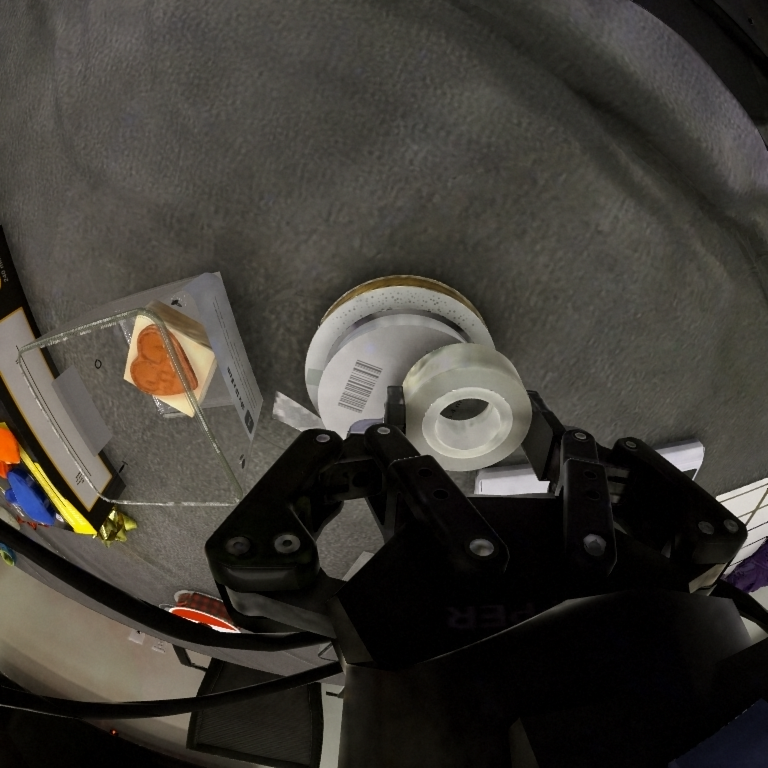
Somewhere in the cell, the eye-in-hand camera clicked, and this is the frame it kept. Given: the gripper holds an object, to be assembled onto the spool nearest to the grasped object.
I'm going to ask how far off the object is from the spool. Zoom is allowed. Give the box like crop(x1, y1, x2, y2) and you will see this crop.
crop(320, 200, 730, 610)
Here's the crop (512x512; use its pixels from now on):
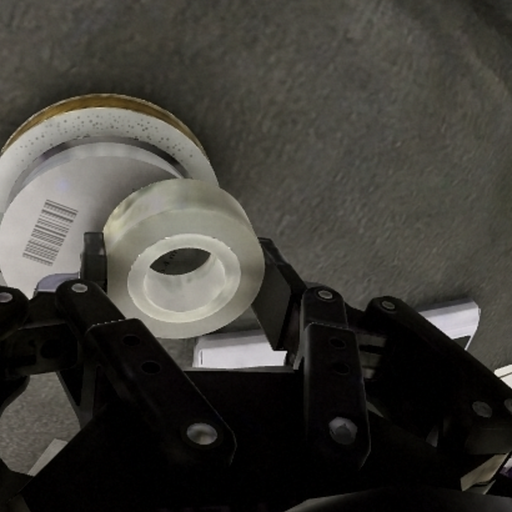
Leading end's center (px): (173, 245)
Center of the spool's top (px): (106, 257)
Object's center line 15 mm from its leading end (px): (179, 272)
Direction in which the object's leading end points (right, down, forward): [0.03, -0.55, 0.84]
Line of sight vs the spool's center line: 35.9 degrees
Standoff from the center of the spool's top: 9 mm
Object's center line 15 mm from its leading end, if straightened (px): (180, 272)
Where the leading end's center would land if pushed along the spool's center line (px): (170, 231)
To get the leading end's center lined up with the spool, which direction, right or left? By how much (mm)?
Left, 25 mm
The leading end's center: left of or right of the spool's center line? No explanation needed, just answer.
Right
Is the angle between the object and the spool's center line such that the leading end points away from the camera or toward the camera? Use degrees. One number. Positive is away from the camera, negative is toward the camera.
-0.4
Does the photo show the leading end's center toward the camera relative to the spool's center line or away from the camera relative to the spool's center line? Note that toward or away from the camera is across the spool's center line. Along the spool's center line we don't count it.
Toward
